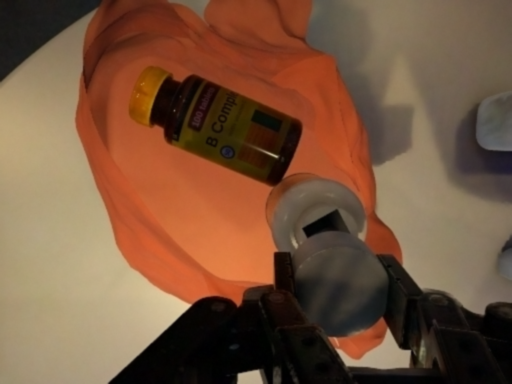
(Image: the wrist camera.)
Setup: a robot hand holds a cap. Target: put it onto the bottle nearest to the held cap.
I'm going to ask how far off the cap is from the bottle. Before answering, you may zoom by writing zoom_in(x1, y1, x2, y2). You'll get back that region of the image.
zoom_in(220, 150, 410, 340)
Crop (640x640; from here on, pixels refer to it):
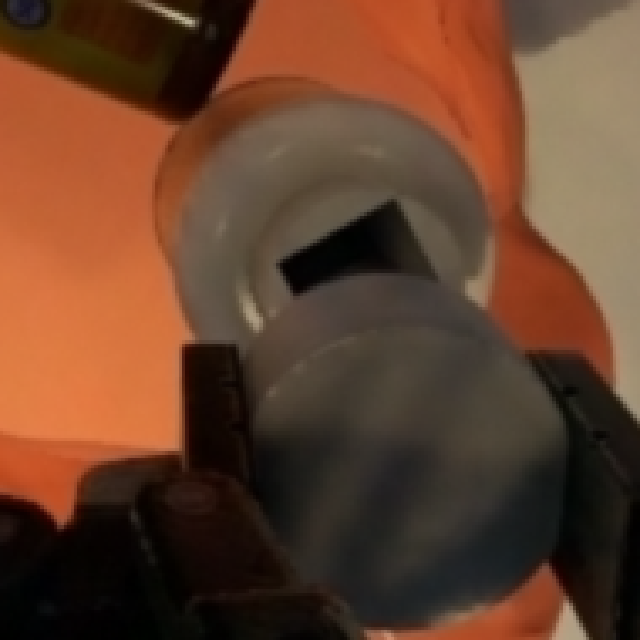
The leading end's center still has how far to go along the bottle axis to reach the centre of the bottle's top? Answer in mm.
33.9 mm
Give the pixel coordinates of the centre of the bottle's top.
x=367, y=288
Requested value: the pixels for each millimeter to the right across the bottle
6.4
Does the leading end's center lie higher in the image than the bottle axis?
No
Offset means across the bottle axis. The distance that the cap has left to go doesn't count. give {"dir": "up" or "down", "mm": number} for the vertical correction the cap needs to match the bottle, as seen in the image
{"dir": "up", "mm": 8.6}
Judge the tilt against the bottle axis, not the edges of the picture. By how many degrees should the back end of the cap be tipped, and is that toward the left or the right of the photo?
4°, toward the right.
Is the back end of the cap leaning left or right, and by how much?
Left, 4°
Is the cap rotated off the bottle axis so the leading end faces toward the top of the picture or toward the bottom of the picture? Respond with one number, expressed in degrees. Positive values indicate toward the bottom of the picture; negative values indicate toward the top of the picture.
-9
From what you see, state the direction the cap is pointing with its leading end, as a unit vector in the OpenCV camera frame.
[0.03, -0.26, 0.97]
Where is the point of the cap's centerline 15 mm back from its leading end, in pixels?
x=398, y=469
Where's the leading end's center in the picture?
x=378, y=411
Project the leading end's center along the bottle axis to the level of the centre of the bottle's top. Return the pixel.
x=327, y=343
